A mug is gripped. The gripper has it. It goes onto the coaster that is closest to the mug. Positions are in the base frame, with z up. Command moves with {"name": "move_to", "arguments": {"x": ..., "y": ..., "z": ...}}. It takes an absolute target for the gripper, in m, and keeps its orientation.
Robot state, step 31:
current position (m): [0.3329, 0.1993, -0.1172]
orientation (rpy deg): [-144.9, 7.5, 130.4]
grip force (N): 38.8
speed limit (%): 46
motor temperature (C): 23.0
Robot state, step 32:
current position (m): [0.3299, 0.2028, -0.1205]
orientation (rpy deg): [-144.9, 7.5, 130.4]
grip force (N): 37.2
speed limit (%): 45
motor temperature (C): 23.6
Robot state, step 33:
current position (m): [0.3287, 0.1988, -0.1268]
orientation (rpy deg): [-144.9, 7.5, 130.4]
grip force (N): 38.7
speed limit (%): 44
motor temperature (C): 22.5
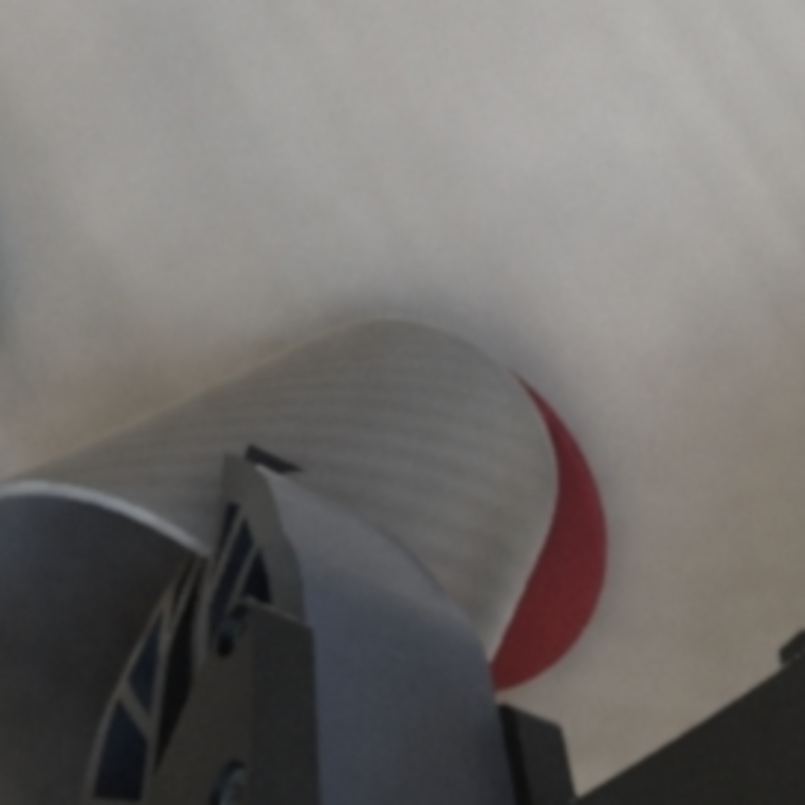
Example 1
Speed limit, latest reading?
44%
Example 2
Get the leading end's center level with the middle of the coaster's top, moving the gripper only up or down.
{"name": "move_to", "arguments": {"x": 0.3287, "y": 0.1988, "z": -0.1307}}
